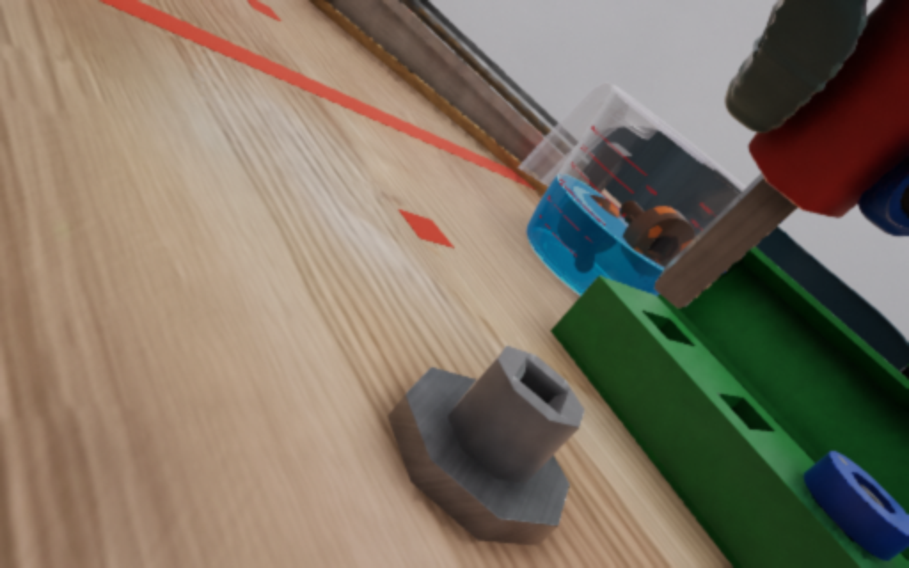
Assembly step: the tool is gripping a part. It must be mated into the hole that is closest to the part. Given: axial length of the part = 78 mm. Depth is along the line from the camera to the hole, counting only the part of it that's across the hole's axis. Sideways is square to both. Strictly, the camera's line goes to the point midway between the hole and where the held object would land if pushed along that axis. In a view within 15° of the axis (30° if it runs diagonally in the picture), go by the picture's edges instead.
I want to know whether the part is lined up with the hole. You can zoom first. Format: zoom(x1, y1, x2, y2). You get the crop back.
zoom(410, 160, 800, 550)
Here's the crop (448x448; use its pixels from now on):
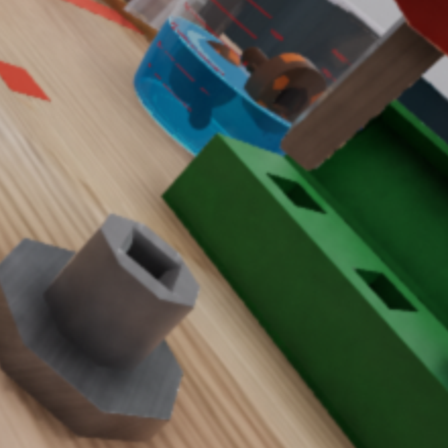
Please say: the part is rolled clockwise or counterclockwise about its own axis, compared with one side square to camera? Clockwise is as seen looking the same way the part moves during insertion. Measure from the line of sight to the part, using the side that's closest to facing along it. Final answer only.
counterclockwise
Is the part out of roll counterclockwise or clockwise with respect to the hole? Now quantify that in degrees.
1.9° clockwise
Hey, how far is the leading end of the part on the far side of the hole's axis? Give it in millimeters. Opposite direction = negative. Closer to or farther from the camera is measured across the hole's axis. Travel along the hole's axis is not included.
-4.9
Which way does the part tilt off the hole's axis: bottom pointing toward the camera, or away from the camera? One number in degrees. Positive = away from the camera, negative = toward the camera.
23.3
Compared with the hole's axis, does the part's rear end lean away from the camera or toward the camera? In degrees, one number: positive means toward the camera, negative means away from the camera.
23.3
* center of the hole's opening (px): [151, 258]
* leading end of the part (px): [297, 151]
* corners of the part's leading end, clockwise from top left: [287, 129], [318, 154], [307, 175], [275, 148]
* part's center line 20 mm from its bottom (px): [374, 79]
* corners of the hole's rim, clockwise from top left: [134, 229], [179, 266], [170, 289], [122, 249]
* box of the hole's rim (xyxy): [122, 229, 179, 289]
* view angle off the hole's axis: 67.0°
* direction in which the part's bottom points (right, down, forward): [-0.40, 0.59, 0.70]
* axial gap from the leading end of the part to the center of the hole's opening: 36.5 mm
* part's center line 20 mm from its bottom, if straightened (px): [378, 65]
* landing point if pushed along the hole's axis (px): [169, 287]
